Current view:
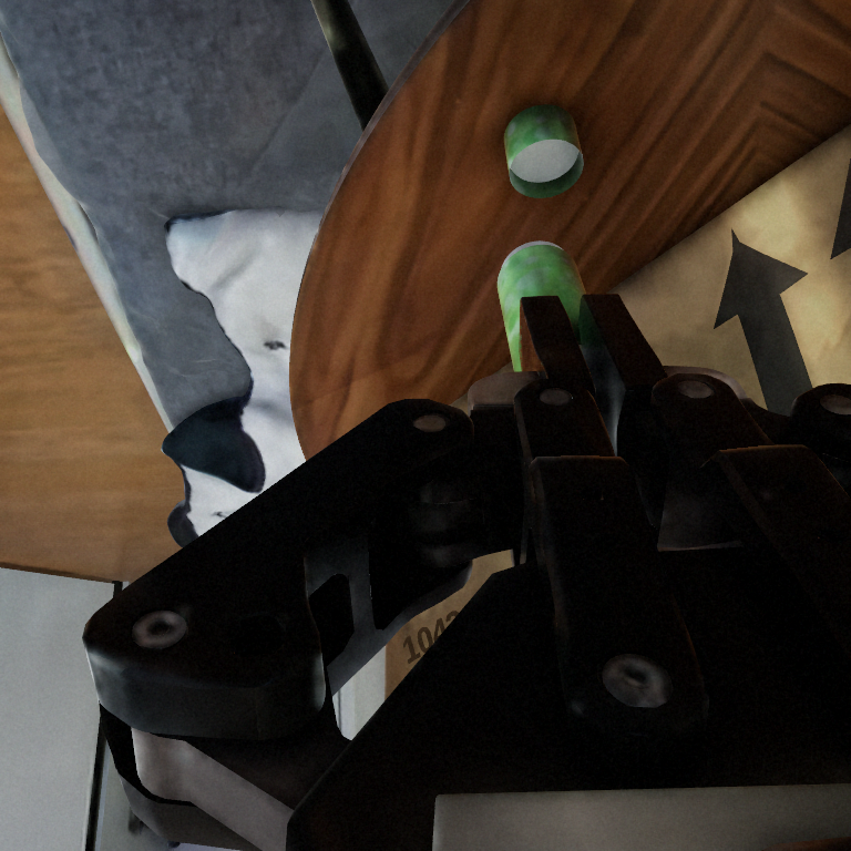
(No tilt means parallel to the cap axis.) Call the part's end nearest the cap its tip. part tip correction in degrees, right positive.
4
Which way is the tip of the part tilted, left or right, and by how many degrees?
Left, 4 degrees
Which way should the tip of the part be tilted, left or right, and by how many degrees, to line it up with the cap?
Right, 4 degrees
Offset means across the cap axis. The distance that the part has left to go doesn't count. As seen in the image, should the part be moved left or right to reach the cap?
Right
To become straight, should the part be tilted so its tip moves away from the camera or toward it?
It should be tilted so its tip moves toward the camera.
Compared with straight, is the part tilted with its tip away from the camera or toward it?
It's tilted with its tip away from the camera.
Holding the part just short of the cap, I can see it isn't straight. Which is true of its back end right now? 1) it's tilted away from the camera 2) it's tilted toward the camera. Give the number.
2
